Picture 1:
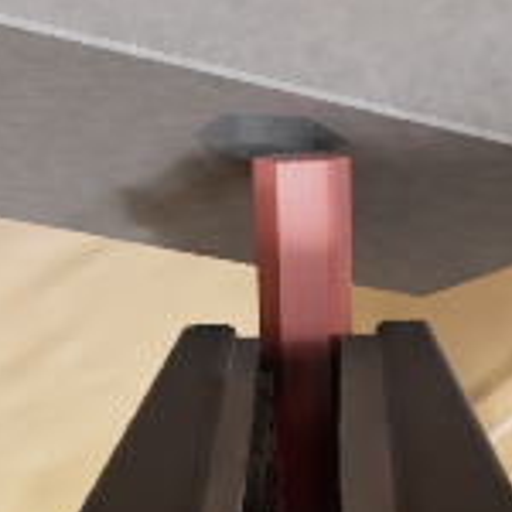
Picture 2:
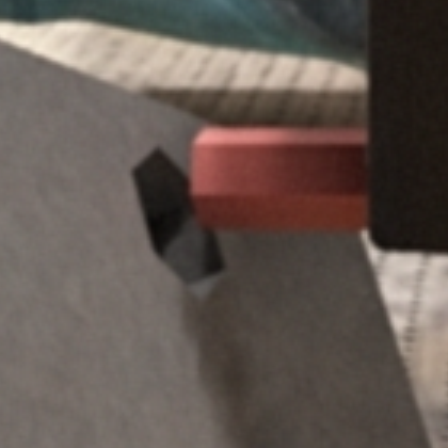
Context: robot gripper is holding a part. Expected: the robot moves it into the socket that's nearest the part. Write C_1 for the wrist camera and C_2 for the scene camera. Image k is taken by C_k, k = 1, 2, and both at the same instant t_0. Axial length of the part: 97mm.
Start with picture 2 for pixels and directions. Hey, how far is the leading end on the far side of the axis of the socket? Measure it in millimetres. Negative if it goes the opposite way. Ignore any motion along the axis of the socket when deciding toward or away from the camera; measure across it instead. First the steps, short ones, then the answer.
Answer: Picture 2: leading end at (201, 178), socket at (179, 221)
Picture 1: leading end at (301, 157), socket at (271, 138)
Let g be the gap along the axis, d the offset away from picture 2's camera, and s the offset downward in picture 2
s ≈ -2.3 mm
In picture 2 it looks 2.8 mm out along the axis: 0.92 g + 0.4 d = 2.8
In picture 1 it looks 2.5 mm across the axis (right is positive): 0.99 d - 0.15 s = 2.5
Solving: g = 2.1 mm, d = 2.2 mm
=> 2.2
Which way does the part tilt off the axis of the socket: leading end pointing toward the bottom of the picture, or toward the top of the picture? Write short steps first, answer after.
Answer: Leading end at (201, 178)
10 mm back along its center line: (335, 179)
If it were straight, that would be at (318, 127)
The difference has a component of 55.0 px toward the bottom of the picture
At about 13.85 px/mm, that's 55.0 / 13.85 = 4.0 mm
Its rear end leans asin(4.0 / 10) = 24° that way, so its leading end points toward the top of the picture
=> up
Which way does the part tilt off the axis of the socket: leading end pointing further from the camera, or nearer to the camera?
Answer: nearer
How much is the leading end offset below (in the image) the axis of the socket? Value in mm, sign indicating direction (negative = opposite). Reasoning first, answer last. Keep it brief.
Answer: Leading end at (201, 178), socket at (179, 221)
Gap along the axis ≈ 2.1 mm
Pushed straight in, it lands at (178, 188)
Its miss has a component of 30.8 px toward the top of the picture
Scale that way ≈ 13.53 px/mm
Offset = 30.8 / 13.53 = 2.3 mm
=> -2.3
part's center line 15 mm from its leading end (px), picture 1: (305, 342)
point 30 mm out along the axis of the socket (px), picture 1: (249, 507)
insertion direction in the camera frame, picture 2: [-0.82, 0.41, 0.39]
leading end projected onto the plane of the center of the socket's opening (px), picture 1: (302, 132)
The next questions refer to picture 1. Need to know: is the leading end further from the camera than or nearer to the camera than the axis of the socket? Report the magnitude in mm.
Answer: 1.9 mm nearer
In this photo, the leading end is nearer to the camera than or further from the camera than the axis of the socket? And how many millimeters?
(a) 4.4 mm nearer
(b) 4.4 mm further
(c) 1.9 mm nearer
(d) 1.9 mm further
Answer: c
